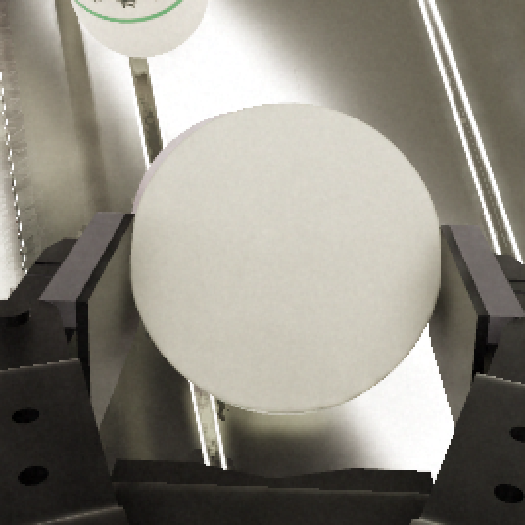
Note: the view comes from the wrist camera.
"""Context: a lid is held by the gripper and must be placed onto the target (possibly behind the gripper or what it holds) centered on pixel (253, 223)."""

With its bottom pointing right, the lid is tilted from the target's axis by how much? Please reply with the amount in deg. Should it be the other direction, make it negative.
0

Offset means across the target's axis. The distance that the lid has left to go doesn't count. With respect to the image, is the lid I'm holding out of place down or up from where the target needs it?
down

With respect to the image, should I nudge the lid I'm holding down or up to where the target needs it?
up

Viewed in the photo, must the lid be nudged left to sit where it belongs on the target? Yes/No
Yes

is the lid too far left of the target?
no
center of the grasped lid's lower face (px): [286, 261]
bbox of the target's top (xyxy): [131, 109, 376, 348]
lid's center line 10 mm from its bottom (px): [285, 249]
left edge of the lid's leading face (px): [139, 260]
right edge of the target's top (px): [377, 223]
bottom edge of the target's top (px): [251, 350]
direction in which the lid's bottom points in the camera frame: [0.00, 0.33, 0.94]

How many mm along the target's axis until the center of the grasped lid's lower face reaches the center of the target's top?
Hard to tell when looking along the axis: roughly 0 to 14 mm. A look from the side would settle it.
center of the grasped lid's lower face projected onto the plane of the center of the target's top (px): [286, 262]
